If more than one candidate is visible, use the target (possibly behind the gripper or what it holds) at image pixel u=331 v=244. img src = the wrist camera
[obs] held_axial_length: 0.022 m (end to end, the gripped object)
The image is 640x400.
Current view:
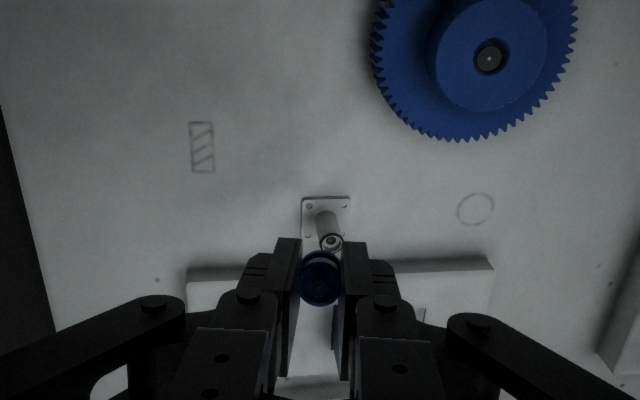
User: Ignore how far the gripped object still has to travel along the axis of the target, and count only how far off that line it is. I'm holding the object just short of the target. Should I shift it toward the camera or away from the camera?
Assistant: I should shift it away from the camera.

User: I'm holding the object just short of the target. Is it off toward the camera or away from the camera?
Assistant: It's off toward the camera.

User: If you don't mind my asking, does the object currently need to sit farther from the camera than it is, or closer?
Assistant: farther

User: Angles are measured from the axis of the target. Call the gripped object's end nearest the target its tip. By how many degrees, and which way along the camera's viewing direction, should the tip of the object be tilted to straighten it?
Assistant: 25° toward the camera

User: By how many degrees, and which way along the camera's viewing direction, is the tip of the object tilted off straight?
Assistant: 25° away from the camera

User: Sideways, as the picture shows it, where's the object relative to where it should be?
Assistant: Too far left

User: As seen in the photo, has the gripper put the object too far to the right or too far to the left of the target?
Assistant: It has put it too far to the left.

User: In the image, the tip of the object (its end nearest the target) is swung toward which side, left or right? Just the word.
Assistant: right

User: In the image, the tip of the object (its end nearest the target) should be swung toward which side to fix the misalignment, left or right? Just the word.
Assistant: left
